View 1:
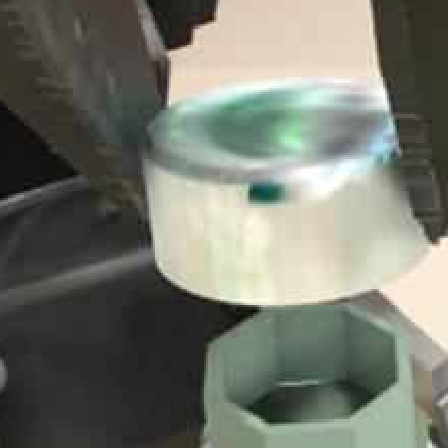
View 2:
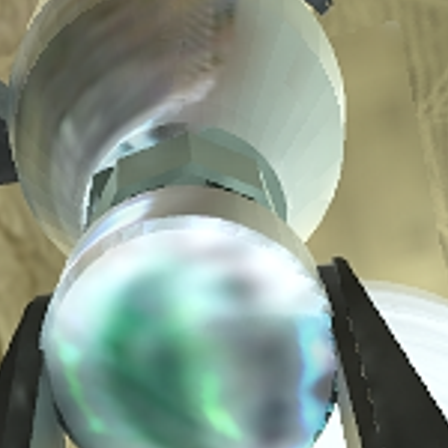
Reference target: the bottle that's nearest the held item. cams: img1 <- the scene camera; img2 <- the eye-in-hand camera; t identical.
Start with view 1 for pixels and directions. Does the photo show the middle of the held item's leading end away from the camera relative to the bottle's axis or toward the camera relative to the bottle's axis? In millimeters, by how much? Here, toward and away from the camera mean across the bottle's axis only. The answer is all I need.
away, 0.6 mm
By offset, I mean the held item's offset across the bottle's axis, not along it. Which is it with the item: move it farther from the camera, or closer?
Move it closer to the camera, 0.6 mm.
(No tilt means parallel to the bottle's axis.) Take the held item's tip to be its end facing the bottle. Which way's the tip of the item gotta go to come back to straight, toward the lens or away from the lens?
Away
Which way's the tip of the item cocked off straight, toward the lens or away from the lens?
Toward
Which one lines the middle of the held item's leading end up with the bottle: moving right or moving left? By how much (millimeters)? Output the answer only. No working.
right, 0.3 mm
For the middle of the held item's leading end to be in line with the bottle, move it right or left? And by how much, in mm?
right, 0.3 mm
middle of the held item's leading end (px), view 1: [295, 245]
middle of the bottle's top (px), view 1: [308, 362]
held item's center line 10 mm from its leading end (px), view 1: [289, 160]
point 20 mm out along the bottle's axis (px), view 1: [296, 217]
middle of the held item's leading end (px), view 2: [191, 316]
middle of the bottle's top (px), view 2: [189, 257]
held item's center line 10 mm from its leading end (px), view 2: [191, 350]
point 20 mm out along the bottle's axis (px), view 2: [198, 338]
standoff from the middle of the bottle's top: 16.0 mm
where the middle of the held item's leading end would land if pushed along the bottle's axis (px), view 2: [184, 254]
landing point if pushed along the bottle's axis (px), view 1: [305, 359]
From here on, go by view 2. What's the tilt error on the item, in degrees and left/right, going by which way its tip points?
2.3° right
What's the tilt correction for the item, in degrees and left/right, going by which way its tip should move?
2.3° left
